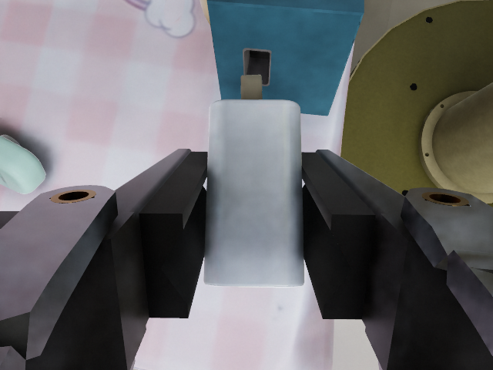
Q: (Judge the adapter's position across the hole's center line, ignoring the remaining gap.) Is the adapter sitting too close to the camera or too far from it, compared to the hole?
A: Too close
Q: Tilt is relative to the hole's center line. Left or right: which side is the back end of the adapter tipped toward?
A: Right
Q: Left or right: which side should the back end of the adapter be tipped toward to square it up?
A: Left
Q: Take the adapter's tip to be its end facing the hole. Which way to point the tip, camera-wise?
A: Away from the camera.
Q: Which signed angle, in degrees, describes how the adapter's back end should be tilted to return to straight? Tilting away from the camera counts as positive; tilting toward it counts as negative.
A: -12.1°
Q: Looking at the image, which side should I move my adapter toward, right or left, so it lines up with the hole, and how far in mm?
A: Right, 0.8 mm
